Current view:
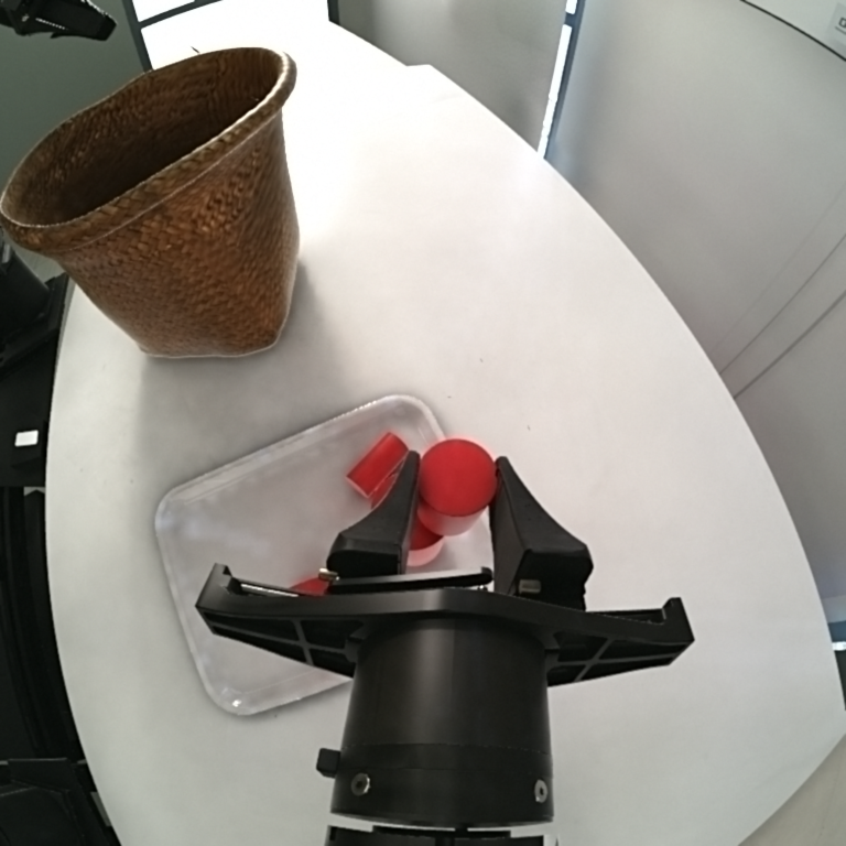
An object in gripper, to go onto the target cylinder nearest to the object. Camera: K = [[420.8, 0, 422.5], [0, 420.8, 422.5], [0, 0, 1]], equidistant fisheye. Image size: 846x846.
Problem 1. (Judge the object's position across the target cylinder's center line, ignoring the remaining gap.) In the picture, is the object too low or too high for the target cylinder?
It's too high in the picture.

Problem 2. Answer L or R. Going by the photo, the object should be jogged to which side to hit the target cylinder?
L

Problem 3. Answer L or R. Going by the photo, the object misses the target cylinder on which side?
R

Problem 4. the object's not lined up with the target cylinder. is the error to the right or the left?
to the right
